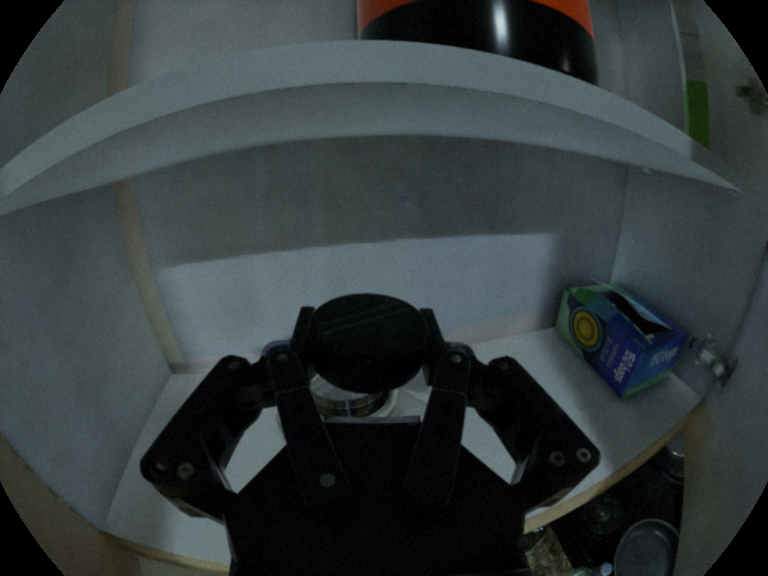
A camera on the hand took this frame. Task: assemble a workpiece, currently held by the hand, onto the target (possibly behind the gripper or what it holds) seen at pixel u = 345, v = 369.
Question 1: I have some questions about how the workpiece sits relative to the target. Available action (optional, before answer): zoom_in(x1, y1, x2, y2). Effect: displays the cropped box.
zoom_in(270, 210, 520, 460)
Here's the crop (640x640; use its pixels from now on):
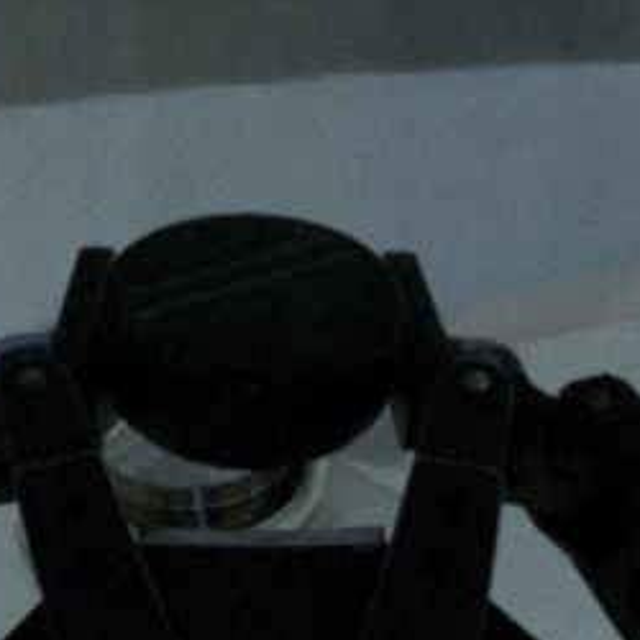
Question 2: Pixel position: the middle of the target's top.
x=192, y=409
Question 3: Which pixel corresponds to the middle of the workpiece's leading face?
x=248, y=367
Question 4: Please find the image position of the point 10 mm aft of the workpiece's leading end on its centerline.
x=249, y=325
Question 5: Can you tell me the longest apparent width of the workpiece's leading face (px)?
285
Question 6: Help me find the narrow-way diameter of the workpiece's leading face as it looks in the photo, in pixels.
184
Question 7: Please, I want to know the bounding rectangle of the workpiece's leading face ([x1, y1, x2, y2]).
[106, 287, 391, 472]
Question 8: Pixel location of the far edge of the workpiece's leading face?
x=236, y=287
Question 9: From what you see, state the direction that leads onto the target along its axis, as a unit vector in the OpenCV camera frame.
[0.03, 0.91, 0.42]
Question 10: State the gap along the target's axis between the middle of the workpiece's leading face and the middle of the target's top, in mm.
14.5
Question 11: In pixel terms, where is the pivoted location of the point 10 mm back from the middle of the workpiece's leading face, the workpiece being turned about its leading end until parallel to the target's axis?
x=245, y=324
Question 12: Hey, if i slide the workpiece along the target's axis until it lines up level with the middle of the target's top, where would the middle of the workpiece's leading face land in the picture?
x=253, y=423
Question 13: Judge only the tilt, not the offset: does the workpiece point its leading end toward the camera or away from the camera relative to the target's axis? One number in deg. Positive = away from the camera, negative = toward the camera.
3
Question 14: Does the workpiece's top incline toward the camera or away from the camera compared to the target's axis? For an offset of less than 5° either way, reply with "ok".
ok
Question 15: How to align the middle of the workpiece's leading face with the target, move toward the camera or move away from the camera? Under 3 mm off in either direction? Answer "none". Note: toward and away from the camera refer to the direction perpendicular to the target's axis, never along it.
Away
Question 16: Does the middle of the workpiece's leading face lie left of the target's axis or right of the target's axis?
Right
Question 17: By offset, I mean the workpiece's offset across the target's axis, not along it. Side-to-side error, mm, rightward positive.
12.1 mm
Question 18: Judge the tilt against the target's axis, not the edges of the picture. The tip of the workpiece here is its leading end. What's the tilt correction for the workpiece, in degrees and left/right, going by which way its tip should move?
4° right
